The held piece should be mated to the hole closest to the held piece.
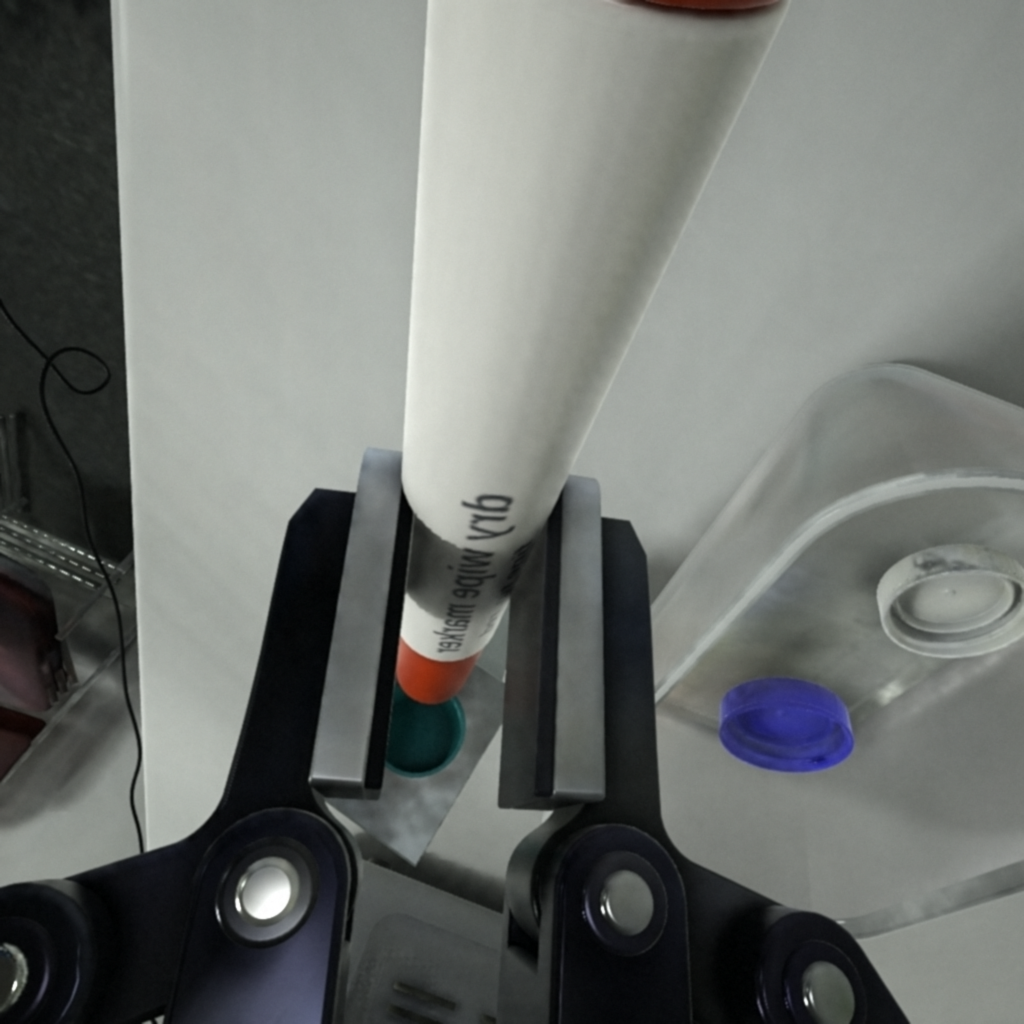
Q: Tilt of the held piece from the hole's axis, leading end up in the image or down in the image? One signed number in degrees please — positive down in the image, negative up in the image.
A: 3

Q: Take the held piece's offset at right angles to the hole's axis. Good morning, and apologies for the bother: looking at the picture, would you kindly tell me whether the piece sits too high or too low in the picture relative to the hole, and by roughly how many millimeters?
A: Too high, by 11.5 mm

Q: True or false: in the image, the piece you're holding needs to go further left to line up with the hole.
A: True

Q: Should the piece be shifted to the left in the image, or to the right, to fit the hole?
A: It should be shifted to the left.

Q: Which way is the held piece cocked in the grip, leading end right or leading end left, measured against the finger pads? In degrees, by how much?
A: 0 deg
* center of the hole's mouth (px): [418, 725]
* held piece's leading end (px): [432, 668]
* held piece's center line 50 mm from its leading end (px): [455, 576]
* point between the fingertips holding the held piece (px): [474, 493]
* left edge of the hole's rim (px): [373, 724]
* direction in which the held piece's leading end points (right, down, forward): [-0.18, 0.49, 0.85]

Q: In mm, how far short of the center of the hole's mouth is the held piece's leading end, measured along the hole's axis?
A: Can't tell exactly when looking along the axis: about 0 to 6 mm. A look from the side would settle it.
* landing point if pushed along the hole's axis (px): [431, 672]
